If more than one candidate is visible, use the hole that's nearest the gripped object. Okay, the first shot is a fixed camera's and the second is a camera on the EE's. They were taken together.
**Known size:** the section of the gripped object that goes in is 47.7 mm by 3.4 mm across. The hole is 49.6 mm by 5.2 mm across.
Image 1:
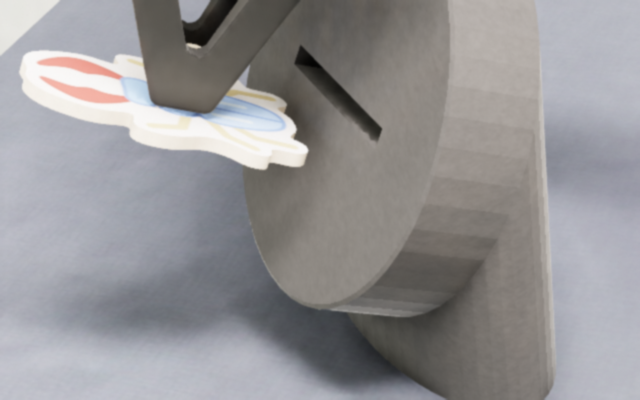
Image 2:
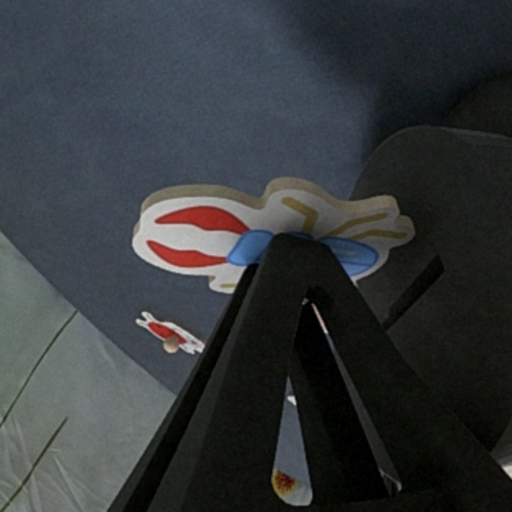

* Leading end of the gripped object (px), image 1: [294, 131]
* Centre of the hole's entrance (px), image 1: [336, 94]
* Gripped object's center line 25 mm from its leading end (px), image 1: [194, 110]
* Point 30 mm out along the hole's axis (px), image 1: [221, 76]
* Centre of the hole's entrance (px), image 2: [397, 310]
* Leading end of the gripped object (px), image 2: [380, 261]
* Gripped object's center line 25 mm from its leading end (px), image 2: [301, 250]
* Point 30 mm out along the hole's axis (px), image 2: [293, 314]
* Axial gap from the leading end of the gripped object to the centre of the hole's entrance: 5 mm
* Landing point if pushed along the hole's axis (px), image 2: [394, 261]
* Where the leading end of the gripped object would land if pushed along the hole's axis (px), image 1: [311, 134]

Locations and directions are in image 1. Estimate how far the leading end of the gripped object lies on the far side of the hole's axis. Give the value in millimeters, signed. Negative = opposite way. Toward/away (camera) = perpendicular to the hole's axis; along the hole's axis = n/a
9

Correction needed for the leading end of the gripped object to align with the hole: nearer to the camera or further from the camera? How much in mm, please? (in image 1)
9 mm nearer

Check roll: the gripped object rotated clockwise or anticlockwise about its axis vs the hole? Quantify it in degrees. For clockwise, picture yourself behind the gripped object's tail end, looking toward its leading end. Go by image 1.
1° clockwise

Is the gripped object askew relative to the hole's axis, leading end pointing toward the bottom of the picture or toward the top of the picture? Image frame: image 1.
Down

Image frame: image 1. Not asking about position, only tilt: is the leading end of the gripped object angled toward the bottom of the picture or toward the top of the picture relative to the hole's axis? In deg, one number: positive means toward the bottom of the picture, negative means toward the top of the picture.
3

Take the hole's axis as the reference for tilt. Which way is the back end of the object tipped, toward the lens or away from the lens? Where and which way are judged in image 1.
Away from the lens

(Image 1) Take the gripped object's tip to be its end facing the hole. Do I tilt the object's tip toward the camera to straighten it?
No.

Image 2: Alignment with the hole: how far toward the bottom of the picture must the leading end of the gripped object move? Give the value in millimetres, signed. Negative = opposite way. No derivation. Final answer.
14

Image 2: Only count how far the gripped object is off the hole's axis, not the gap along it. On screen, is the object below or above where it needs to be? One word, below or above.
above

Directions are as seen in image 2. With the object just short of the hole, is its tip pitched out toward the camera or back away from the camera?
Back away from the camera

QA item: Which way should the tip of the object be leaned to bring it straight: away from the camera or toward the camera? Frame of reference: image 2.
The tip should be leaned 9° toward the camera.
